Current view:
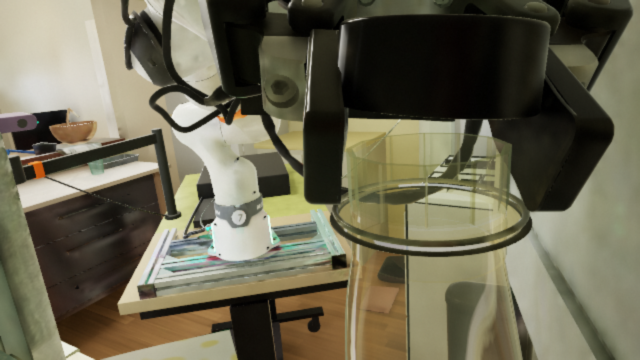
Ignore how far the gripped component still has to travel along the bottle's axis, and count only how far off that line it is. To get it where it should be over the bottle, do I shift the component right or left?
left

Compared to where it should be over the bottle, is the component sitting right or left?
right

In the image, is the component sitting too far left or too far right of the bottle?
Right

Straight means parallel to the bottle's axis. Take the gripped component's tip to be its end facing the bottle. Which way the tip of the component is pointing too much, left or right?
It points too much to the left.

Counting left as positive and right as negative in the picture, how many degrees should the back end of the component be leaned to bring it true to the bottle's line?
6°
